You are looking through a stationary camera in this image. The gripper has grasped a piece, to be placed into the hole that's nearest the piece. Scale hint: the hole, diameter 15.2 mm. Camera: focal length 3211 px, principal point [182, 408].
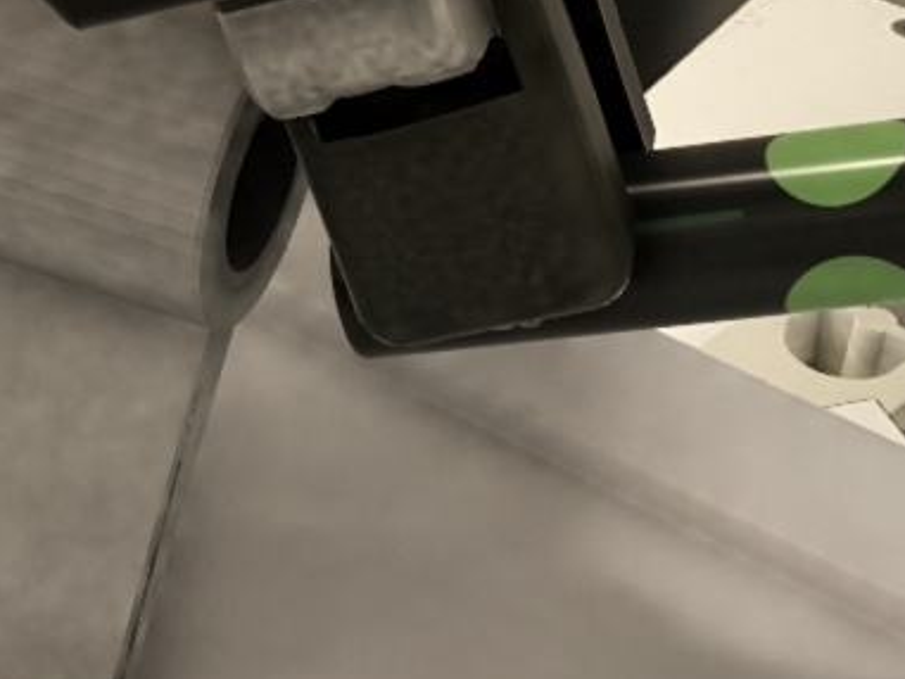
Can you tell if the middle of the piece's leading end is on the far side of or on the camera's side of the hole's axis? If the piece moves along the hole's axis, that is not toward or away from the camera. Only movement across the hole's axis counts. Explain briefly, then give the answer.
Leading end at [349, 275], hole at [264, 183]
Gap along the axis ≈ 7.7 mm
Pushed straight in, it lands at [263, 247]
Its miss has a component of 18.6 px away from the camera
Scale that way ≈ 3.51 px/mm
Offset = 18.6 / 3.51 = 5.3 mm
So: far side
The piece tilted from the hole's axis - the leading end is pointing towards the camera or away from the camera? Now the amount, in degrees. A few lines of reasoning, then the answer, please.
If it were straight, the piece would be seen about 75° from end-on
It's seen about 74° from end-on
Its tail end leans 75 - 74 = 1° towards the camera, so its leading end points away from the camera
So: 1° away
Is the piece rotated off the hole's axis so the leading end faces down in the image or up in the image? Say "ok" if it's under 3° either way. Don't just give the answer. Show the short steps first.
Leading end at [349, 275]
30 mm back along its center line: [713, 232]
If it were straight, that would be at [698, 385]
The difference has a component of 150.0 px up in the image
At about 12.64 px/mm, that's 150.0 / 12.64 = 11.9 mm
Its tail end leans asin(11.9 / 30) = 23° that way, so its leading end points down in the image
So: down
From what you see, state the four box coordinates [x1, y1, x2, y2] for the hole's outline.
[225, 93, 301, 272]
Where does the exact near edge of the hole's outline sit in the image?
[238, 174]
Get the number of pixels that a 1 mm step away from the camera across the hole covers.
3.6
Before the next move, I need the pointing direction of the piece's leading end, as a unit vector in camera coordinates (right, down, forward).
[-0.94, 0.10, 0.32]
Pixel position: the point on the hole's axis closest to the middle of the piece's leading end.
[352, 210]
